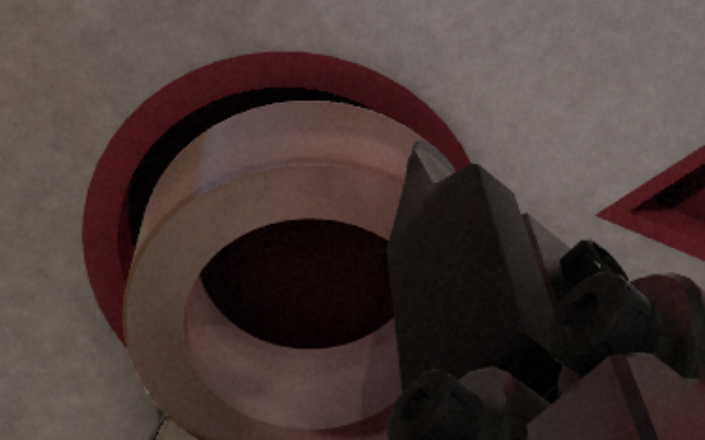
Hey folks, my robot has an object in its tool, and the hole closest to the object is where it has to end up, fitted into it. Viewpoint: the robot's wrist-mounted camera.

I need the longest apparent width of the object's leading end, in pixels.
337 px
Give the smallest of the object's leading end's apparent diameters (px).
290 px
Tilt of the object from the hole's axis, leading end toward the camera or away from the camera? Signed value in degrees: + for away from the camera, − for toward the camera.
-4
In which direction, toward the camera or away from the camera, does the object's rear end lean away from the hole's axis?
away
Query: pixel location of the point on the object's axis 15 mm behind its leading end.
(310, 321)
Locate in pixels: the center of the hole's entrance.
(286, 249)
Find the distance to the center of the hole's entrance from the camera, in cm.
14.9 cm
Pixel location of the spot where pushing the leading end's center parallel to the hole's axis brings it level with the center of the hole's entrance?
(310, 236)
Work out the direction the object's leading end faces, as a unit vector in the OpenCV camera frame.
[-0.04, -0.51, 0.86]
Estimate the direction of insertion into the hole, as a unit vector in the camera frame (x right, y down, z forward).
[-0.04, -0.44, 0.90]
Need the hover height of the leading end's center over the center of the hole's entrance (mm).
6 mm
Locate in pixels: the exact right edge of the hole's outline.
(453, 252)
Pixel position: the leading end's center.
(310, 255)
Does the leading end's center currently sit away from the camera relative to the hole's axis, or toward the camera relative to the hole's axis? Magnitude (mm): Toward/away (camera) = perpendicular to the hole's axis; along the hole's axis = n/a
toward, 2 mm
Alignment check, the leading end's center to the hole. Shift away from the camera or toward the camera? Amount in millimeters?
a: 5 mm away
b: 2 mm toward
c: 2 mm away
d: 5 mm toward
c
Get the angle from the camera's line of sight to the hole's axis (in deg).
25 deg
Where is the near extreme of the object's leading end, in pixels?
(313, 98)
